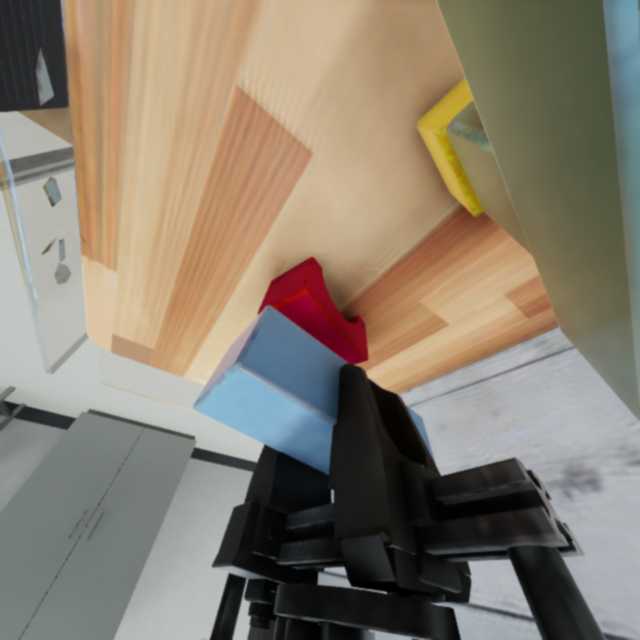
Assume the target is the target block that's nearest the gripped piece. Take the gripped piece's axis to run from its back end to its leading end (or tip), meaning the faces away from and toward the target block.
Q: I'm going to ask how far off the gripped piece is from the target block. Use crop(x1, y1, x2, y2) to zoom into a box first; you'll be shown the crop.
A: crop(170, 180, 480, 490)
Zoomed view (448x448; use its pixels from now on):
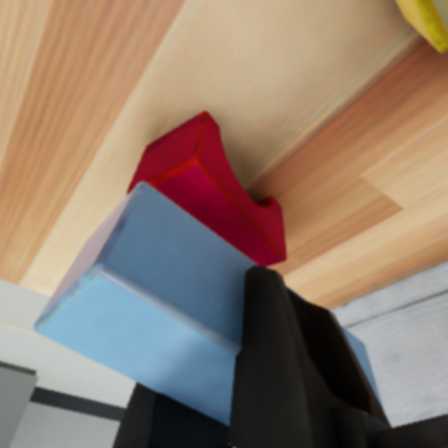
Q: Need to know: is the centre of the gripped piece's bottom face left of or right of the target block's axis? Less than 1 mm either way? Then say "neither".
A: right
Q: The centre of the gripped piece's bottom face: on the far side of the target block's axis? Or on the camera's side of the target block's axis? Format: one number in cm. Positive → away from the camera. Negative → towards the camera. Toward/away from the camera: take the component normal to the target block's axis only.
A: -0.1
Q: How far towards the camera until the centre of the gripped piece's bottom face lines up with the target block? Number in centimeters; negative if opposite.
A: -0.1
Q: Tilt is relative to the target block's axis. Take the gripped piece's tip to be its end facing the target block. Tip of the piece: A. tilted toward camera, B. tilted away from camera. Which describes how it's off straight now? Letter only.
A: B
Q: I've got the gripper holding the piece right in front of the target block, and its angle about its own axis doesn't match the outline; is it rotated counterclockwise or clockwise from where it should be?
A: It's rotated 14.4° counterclockwise from where it should be.
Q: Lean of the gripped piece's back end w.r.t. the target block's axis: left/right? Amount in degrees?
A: 1.4° left
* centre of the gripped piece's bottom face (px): x=236, y=294
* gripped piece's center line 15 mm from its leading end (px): x=233, y=339
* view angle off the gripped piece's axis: 50.9°
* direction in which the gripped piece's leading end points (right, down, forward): [0.10, -0.58, 0.81]
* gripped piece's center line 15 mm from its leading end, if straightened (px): x=234, y=344
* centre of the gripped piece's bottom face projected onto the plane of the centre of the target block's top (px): x=238, y=232
